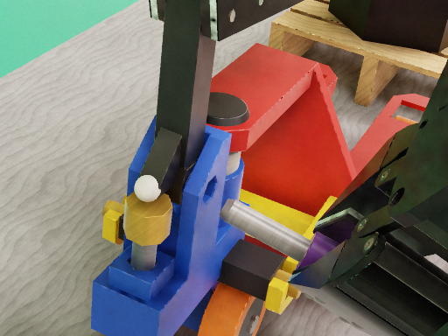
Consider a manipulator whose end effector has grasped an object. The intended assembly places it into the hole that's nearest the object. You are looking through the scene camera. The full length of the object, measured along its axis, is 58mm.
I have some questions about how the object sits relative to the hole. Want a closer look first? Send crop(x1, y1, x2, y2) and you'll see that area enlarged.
crop(190, 150, 330, 290)
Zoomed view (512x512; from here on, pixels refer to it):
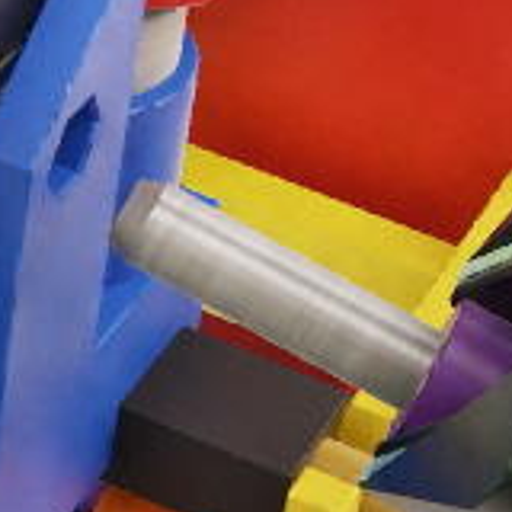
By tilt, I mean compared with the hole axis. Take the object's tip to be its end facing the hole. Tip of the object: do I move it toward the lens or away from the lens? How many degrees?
Away from the lens, 15°
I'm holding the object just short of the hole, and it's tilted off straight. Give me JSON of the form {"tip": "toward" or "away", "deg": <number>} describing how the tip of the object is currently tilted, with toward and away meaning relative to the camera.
{"tip": "toward", "deg": 15}
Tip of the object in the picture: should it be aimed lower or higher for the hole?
lower
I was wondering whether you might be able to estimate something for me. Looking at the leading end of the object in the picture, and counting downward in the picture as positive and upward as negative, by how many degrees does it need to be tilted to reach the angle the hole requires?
+6°
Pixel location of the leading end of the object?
[122, 209]
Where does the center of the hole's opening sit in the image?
[73, 149]
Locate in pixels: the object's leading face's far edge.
[124, 209]
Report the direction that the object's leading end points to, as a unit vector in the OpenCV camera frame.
[-0.88, -0.47, 0.06]
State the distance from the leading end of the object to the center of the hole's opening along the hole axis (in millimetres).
6.0
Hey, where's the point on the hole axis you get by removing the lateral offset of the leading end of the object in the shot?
[133, 173]
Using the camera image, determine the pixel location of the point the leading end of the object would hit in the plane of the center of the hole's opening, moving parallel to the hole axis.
[63, 185]
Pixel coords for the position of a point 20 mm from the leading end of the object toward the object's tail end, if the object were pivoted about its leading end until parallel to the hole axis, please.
[326, 293]
